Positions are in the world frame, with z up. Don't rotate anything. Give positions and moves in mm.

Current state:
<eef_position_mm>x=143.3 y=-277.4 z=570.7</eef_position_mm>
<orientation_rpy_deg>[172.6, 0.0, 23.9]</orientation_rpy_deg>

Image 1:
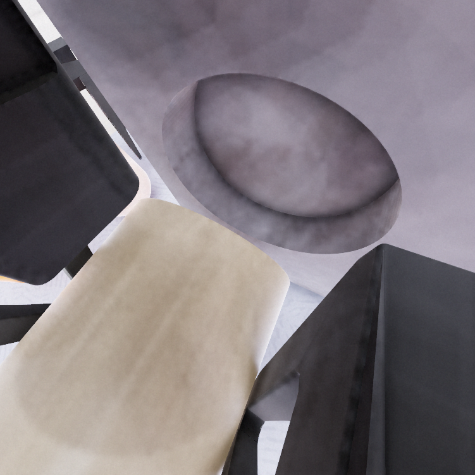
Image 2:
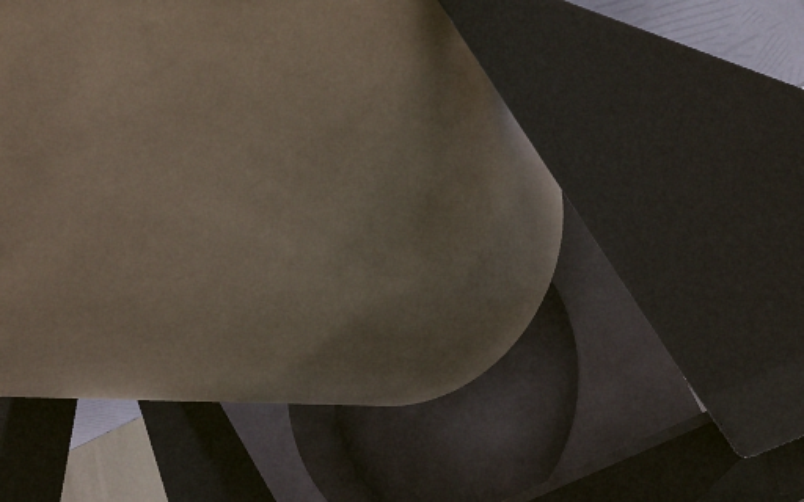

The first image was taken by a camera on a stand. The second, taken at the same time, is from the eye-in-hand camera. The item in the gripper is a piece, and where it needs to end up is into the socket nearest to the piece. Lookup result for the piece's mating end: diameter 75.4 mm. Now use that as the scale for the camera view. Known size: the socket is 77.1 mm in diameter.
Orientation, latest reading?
[172.6, 0.0, 23.9]
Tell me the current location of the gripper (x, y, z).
x=143.3 y=-277.4 z=570.7
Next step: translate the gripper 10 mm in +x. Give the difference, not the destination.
x=10.0 y=0.0 z=0.0
